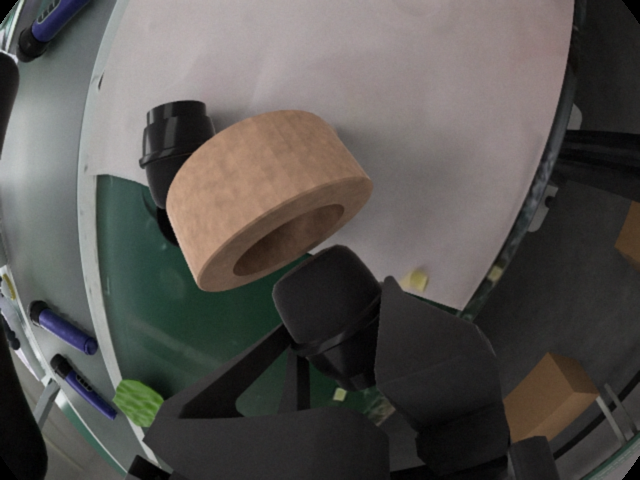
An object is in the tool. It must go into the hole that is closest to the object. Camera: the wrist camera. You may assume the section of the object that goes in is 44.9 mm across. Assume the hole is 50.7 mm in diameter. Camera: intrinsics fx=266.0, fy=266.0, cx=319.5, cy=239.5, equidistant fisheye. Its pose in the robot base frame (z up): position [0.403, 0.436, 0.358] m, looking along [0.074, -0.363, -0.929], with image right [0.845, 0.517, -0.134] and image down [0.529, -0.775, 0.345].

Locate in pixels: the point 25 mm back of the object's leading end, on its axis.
x=334, y=307

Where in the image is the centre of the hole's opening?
x=290, y=242

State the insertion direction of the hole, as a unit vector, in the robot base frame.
[-0.87, 0.30, -0.39]

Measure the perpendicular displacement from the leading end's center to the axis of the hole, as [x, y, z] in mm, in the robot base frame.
[-2.9, 6.2, 11.2]

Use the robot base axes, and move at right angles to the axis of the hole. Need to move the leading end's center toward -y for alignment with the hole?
No

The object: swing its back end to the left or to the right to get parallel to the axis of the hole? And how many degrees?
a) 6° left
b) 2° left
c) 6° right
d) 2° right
b

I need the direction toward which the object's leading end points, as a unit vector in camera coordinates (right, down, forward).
[-0.55, -0.83, 0.04]

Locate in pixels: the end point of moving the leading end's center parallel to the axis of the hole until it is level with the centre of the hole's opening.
x=295, y=248

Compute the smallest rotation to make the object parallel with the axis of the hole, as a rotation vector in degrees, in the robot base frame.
[-4, -8, 2]

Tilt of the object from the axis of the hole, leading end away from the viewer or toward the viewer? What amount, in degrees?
9° toward

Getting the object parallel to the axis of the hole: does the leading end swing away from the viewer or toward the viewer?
Away

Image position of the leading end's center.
x=302, y=261

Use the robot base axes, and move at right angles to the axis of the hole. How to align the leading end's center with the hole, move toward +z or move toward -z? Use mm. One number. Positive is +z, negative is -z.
11.2

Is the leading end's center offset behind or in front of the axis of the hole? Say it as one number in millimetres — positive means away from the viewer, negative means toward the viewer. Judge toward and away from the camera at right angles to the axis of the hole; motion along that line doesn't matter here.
13.1
